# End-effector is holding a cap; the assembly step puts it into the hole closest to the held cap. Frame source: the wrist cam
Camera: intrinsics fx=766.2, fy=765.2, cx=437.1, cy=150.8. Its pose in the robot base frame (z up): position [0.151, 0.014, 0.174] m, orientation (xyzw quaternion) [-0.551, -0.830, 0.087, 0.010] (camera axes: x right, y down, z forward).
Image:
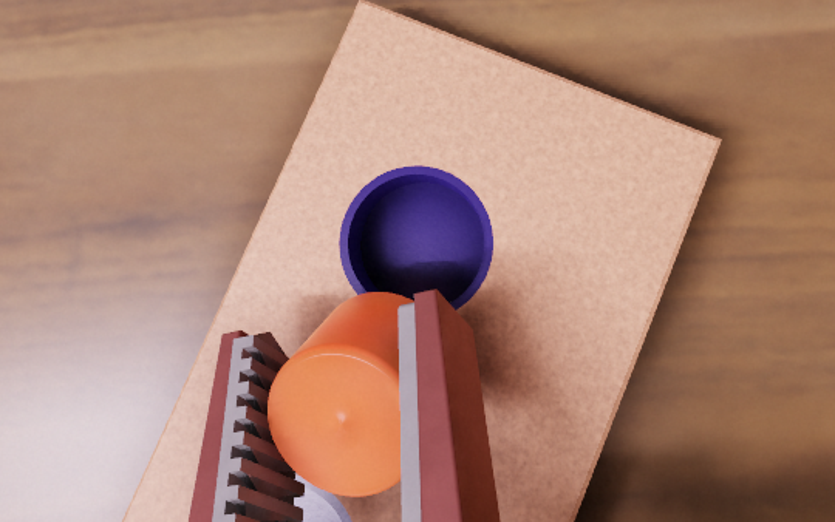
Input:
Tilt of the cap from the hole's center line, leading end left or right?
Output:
right
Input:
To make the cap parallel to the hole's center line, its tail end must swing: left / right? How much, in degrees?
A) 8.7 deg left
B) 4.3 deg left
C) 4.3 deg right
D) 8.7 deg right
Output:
D
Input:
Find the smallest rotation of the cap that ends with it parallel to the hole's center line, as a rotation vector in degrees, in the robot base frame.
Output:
[-1, -21, 0]
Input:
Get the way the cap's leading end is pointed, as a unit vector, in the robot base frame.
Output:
[-0.35, 0.01, -0.94]
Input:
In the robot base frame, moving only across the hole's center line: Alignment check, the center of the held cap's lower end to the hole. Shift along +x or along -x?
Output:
-x
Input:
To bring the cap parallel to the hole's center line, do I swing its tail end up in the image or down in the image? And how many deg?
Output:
18.4 deg up
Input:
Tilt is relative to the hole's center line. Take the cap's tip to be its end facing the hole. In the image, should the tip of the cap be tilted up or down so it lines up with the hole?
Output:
down
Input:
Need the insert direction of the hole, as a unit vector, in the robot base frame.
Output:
[0.00, 0.00, -1.00]
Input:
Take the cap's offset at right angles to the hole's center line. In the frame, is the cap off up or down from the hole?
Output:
down
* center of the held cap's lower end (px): (385, 359)
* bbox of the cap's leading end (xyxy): [318, 291, 454, 424]
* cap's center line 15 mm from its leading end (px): (360, 396)
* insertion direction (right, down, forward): [0.08, 0.16, 0.98]
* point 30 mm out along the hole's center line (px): (396, 235)
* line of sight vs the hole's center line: 6.5 deg
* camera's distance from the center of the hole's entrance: 15.7 cm
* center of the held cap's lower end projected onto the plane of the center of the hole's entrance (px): (389, 356)
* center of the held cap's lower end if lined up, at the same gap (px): (412, 241)
